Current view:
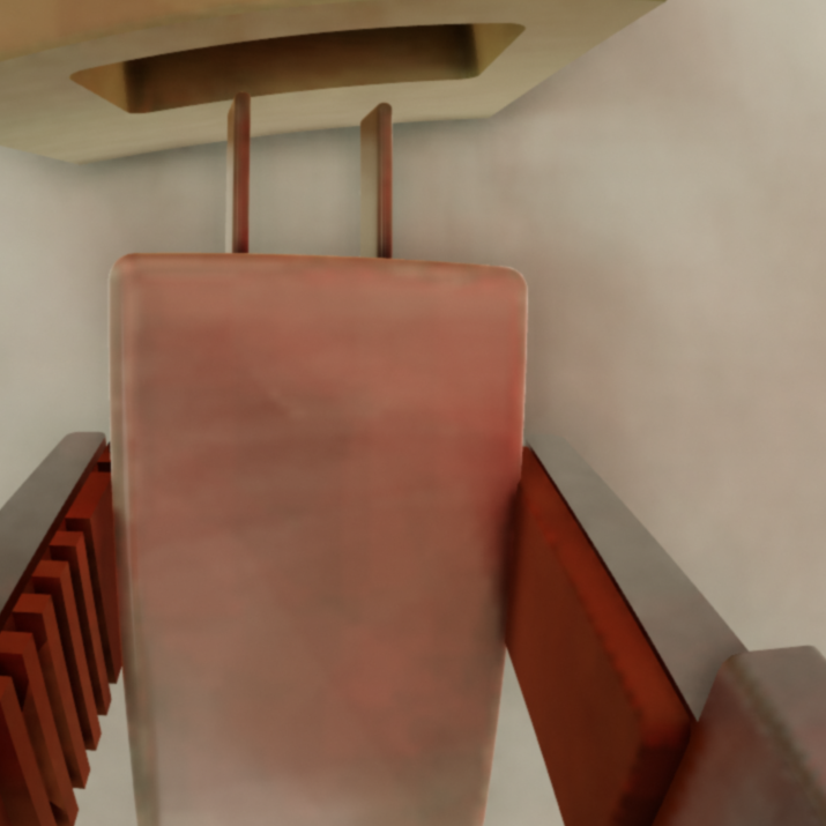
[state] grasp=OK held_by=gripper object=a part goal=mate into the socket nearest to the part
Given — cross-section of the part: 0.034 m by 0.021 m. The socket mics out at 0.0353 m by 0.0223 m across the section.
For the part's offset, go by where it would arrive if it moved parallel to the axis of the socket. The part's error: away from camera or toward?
Away from the camera.

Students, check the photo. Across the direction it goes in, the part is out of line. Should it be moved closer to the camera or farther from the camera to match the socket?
Closer

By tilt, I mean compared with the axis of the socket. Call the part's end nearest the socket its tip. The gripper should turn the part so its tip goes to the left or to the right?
So the tip goes to the left.

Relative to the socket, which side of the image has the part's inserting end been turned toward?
Right

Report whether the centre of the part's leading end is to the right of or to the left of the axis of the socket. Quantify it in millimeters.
Right, 0.4 mm

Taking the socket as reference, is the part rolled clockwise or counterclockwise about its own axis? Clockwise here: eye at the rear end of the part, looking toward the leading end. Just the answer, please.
Clockwise

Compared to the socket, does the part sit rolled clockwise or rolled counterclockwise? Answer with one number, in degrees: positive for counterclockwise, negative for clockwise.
-14

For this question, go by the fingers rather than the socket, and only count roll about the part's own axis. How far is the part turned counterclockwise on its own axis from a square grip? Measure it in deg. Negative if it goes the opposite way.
-12

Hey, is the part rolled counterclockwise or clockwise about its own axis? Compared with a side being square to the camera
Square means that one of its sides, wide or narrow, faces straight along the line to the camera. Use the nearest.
Clockwise

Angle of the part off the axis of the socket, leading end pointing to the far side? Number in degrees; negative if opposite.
8

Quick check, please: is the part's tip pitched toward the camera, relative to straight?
No

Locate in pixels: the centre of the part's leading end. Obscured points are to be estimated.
[308, 105]

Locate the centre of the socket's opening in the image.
[299, 67]

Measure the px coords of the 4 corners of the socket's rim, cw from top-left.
[61, 74], [532, 23], [475, 79], [132, 115]

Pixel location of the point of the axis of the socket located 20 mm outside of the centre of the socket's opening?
[324, 289]

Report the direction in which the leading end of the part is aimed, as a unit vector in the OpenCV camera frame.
[0.01, -0.98, -0.18]

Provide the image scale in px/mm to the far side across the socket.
2.5

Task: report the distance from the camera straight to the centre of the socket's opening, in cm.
6.9 cm

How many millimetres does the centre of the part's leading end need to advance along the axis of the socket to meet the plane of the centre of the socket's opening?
3.0 mm

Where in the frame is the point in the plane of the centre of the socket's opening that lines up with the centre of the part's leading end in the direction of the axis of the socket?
[304, 73]
